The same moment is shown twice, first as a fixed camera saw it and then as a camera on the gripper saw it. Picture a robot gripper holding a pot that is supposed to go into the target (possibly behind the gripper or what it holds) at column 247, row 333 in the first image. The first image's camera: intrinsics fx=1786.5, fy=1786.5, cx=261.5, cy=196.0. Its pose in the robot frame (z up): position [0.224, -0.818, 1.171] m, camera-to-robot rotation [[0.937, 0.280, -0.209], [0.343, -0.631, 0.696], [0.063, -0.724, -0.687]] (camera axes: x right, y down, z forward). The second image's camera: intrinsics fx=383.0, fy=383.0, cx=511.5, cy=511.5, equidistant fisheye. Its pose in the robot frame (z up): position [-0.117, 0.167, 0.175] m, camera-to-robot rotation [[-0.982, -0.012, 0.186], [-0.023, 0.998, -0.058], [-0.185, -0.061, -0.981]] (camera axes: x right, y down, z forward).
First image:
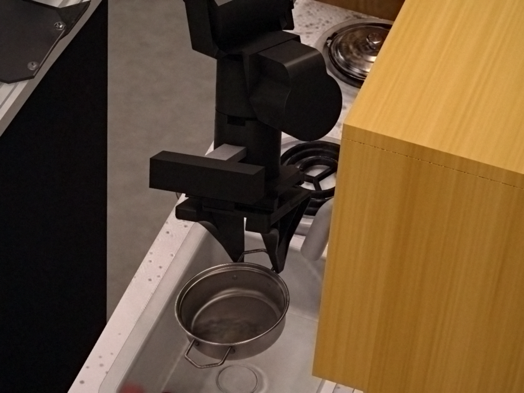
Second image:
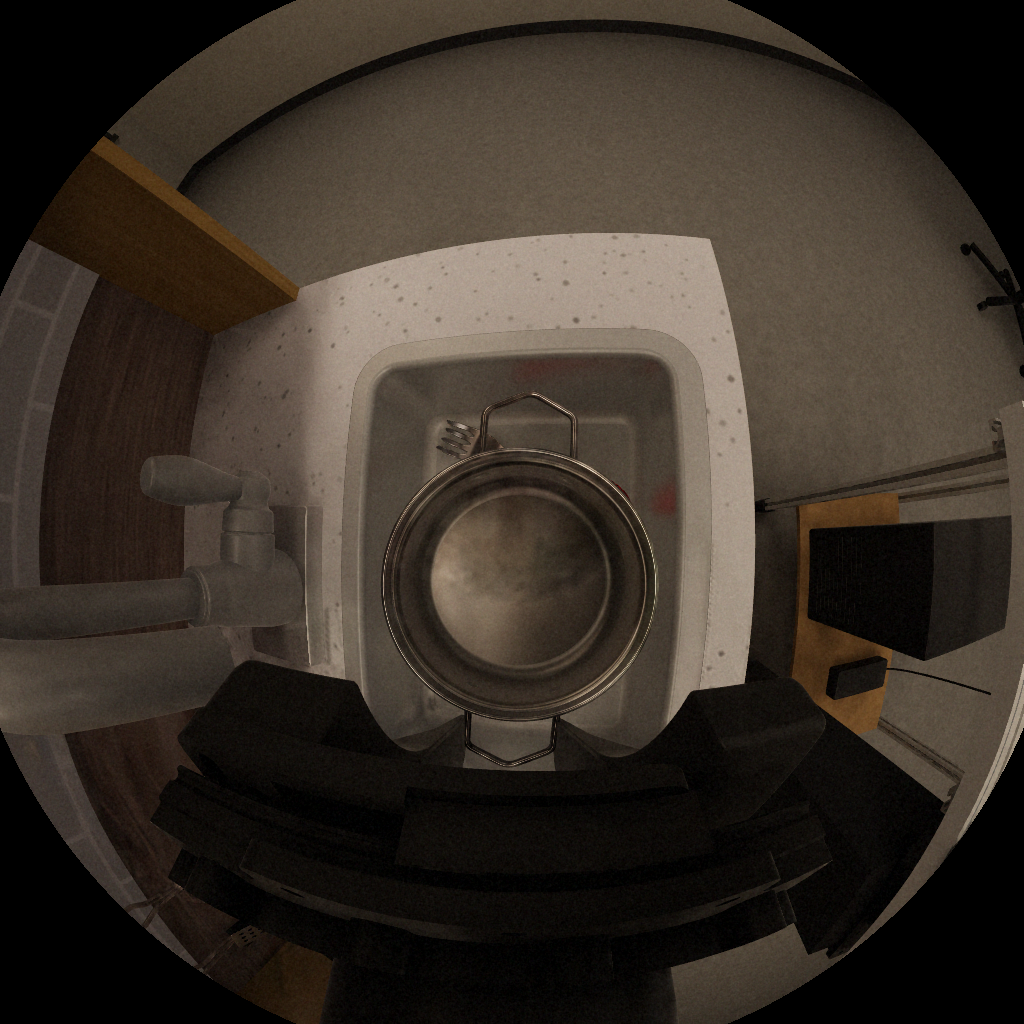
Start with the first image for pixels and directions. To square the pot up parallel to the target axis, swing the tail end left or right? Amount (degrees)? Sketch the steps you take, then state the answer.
Leading end at [236, 326]
30 mm back along its center line: [231, 302]
If it were straight, that would be at [238, 303]
The difference has a component of 6.3 px left
At about 1.16 px/mm, that's 6.3 / 1.16 = 5.4 mm
Its tail end leans asin(5.4 / 30) = 10° that way, so its leading end points right
Answer: 10° right

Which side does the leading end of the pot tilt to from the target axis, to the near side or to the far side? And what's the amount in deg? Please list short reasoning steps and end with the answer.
Leading end at [236, 326]
30 mm back along its center line: [231, 302]
If it were straight, that would be at [238, 303]
The difference has a component of 0.5 px to the far side
At about 0.85 px/mm, that's 0.5 / 0.85 = 0.6 mm
Its tail end leans asin(0.6 / 30) = 1° that way, so its leading end points to the near side
Answer: 1° to the near side

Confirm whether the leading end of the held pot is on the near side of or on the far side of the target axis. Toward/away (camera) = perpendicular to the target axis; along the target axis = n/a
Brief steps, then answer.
The first image: leading end at [236, 326], target at [247, 333]
The second image: leading end at [519, 581], target at [506, 594]
Let g be the gap along the axis, d the offset away from the first image's camera, and s the offset to the right in the first image
s ≈ -10.1 mm
In the first image it looks 4.9 mm out along the axis: 0.67 g + 0.74 d = 4.9
In the second image it looks -1.2 mm across the axis (down is positive): 0.93 d - 0.38 s = -1.2
Solving: g = 13.3 mm, d = -5.4 mm
Answer: near side

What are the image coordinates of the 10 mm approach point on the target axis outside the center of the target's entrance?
[247, 325]

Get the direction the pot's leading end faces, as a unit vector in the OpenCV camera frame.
[0.12, 0.74, 0.66]

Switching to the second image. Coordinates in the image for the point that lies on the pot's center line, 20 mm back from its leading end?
[520, 586]

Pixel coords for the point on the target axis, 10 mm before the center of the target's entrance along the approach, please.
[501, 598]

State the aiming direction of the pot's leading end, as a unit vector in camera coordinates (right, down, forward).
[0.01, 0.09, 1.00]

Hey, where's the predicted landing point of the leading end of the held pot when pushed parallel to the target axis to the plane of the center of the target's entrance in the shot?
[524, 578]

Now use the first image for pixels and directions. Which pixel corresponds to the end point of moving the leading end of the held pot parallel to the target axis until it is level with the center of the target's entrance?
[235, 336]
